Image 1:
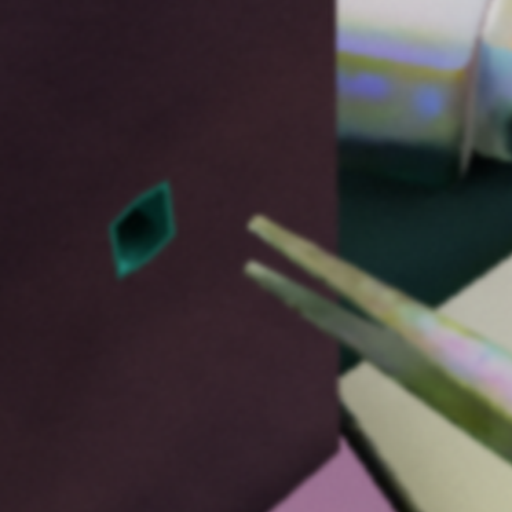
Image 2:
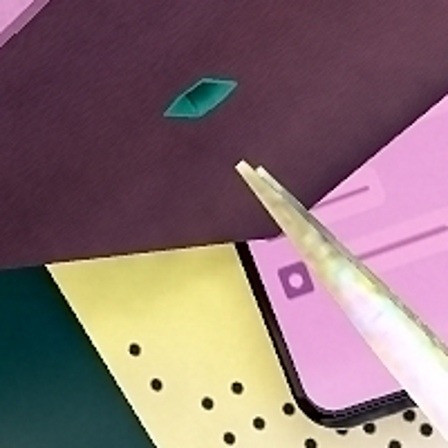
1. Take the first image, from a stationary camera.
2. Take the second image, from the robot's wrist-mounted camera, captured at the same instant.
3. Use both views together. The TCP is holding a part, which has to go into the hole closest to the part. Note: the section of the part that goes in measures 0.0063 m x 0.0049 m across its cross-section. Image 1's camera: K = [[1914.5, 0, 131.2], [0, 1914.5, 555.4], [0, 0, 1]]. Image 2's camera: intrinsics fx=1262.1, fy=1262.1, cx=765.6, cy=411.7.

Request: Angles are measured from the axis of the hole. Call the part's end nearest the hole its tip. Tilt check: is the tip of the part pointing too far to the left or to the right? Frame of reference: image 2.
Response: left
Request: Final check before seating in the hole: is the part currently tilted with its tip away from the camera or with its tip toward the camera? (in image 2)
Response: It is tilted with its tip 2° away from the camera.
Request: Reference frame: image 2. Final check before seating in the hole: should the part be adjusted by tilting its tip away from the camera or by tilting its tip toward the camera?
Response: It should be adjusted by tilting its tip 2° toward the camera.
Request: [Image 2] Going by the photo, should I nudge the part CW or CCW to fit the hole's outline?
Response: Nudge it 12° CCW.
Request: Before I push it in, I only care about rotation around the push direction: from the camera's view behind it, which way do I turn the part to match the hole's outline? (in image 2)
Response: Counterclockwise
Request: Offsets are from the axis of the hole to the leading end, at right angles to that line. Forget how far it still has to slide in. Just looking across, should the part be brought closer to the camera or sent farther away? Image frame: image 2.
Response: farther away
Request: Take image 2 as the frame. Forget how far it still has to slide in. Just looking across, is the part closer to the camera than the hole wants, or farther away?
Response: closer
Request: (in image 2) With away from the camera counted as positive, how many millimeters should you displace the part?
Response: 6.3 mm
